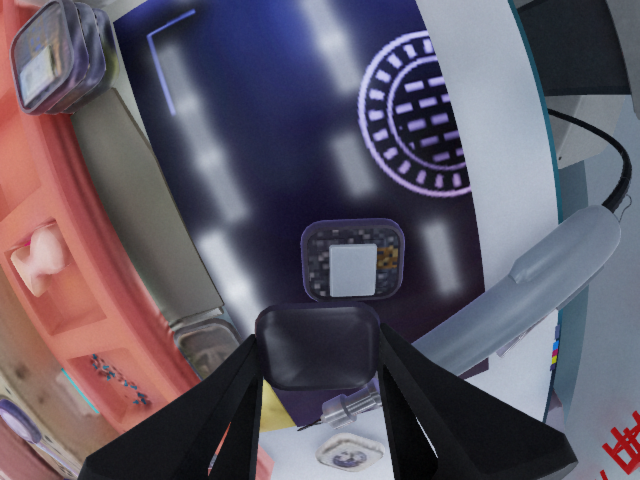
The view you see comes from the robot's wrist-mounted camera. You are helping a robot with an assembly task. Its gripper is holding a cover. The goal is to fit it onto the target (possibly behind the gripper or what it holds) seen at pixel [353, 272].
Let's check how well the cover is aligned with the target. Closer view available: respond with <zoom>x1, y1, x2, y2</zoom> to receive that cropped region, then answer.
<zoom>180, 220, 420, 460</zoom>
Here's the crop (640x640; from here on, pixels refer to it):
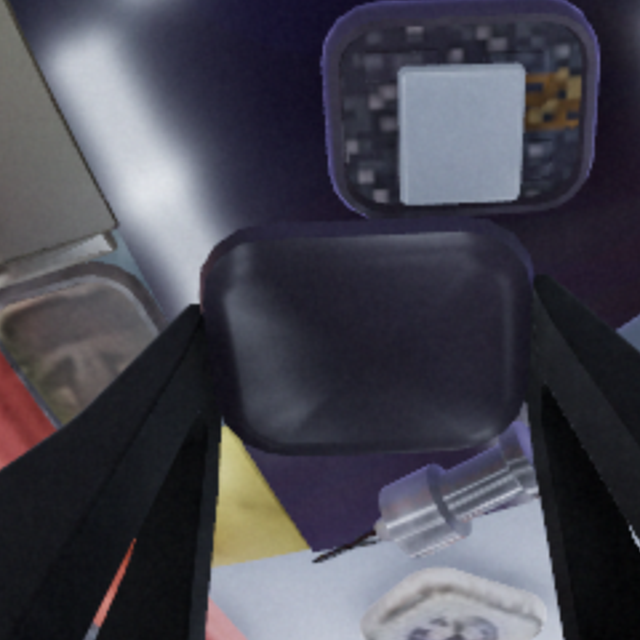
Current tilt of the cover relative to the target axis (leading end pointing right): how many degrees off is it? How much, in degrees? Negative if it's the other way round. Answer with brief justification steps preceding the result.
Leading end at (368, 340)
10 mm back along its center line: (370, 384)
If it were straight, that would be at (370, 391)
The difference has a component of 1.1 px right
At about 8.26 px/mm, that's 1.1 / 8.26 = 0.1 mm
Its tail end leans asin(0.1 / 10) = 1° that way, so its leading end points left
So: -1
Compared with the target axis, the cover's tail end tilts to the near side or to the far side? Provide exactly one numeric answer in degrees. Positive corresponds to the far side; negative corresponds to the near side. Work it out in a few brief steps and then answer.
If it were straight, the cover would be seen about 39° from end-on
It's seen about 33° from end-on
Its tail end leans 39 - 33 = 6° to the near side, so its leading end points to the far side
So: -6
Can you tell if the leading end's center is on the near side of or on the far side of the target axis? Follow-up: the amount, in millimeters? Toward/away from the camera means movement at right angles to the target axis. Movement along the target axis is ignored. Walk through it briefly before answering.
Leading end at (368, 340), target at (462, 140)
Gap along the axis ≈ 33.6 mm
Pushed straight on, it lands at (365, 212)
Its miss has a component of 59.0 px to the far side
Scale that way ≈ 5.43 px/mm
Offset = 59.0 / 5.43 = 10.9 mm
So: 10.9 mm to the far side
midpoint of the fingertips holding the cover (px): (368, 325)
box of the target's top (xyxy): [398, 67, 528, 208]
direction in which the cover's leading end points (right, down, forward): [-0.02, -0.23, 0.97]
